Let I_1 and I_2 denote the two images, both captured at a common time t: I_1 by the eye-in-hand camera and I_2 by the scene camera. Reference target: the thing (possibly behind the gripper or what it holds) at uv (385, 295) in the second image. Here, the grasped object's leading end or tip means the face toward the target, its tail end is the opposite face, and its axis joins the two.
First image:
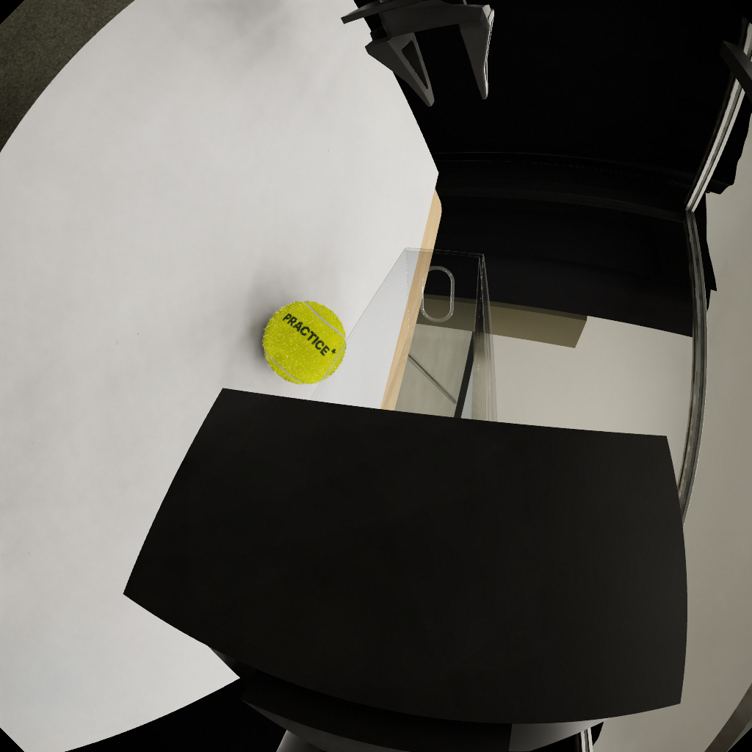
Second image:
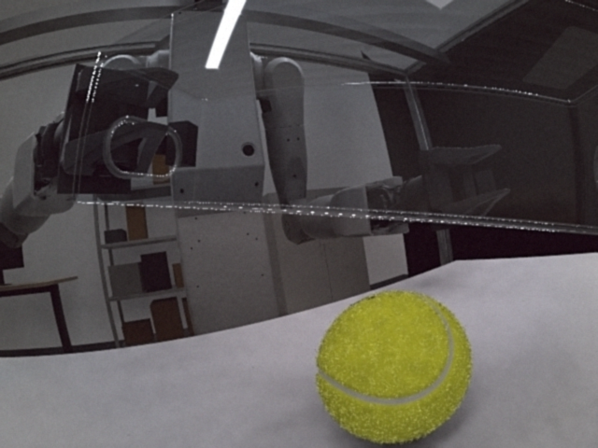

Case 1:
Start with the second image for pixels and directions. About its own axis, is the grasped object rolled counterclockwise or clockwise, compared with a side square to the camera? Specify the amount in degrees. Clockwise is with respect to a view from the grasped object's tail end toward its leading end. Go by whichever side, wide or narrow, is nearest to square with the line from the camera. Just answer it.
clockwise, 4°
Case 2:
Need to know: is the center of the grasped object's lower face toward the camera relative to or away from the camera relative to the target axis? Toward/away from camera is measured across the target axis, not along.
toward
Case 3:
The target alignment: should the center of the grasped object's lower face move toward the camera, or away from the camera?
away
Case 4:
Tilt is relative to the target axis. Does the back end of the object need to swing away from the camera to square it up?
Yes
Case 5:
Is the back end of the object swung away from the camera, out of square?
No
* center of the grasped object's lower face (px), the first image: x=378, y=359
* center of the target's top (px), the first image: x=338, y=348
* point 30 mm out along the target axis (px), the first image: x=373, y=354
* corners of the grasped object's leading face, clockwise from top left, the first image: x=406, y=245, x=408, y=334, x=330, y=556, x=286, y=434
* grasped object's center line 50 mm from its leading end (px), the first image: x=449, y=364
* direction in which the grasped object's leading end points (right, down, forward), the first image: [-0.97, -0.09, 0.23]
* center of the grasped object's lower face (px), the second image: x=373, y=213
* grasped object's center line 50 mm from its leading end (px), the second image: x=376, y=88
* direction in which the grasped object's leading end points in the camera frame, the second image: [-0.04, 1.00, 0.07]
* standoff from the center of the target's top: 33.0 mm
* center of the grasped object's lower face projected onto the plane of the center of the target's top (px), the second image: x=386, y=297
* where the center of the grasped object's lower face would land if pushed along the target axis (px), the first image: x=339, y=352
